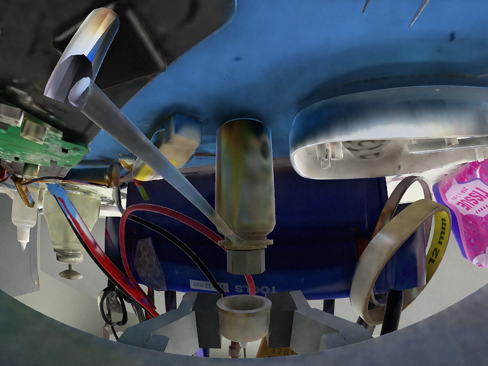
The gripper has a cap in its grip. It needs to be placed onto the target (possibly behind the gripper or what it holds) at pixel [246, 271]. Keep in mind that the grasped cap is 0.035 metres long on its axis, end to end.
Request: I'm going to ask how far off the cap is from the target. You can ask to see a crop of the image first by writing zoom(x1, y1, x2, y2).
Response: zoom(170, 226, 310, 366)
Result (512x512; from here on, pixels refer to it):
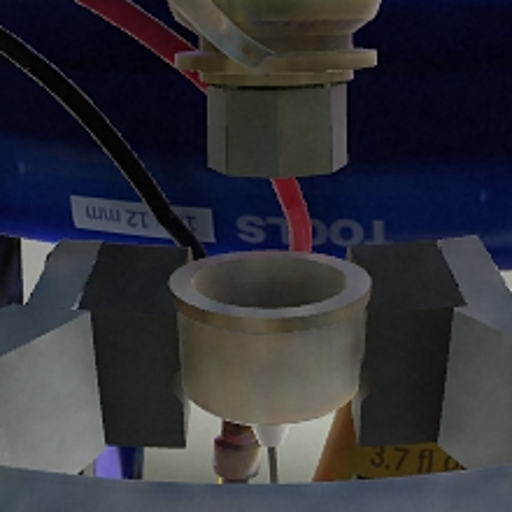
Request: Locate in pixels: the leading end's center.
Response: [270, 280]
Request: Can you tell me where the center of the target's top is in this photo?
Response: [277, 165]
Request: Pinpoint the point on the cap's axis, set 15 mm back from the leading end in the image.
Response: [270, 408]
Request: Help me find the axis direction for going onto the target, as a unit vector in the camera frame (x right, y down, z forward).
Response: [-0.02, -0.97, 0.22]
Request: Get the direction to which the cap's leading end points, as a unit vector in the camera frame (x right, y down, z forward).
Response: [0.00, -0.98, 0.19]
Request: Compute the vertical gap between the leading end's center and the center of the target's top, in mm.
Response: 11
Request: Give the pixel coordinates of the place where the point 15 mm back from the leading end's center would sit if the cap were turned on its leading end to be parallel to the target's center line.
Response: [272, 410]
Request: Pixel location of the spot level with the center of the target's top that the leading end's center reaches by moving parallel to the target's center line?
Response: [268, 171]
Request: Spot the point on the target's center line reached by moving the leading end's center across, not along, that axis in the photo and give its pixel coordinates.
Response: [279, 271]
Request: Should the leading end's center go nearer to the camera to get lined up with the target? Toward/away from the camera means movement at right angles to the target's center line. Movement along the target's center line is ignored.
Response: No
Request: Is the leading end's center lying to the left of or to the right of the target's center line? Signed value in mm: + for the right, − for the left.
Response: -1
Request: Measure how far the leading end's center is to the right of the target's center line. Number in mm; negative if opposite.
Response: -1
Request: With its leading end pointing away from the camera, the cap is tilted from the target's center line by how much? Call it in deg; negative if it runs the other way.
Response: -2
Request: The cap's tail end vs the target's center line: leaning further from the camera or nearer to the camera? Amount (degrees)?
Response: 2° further
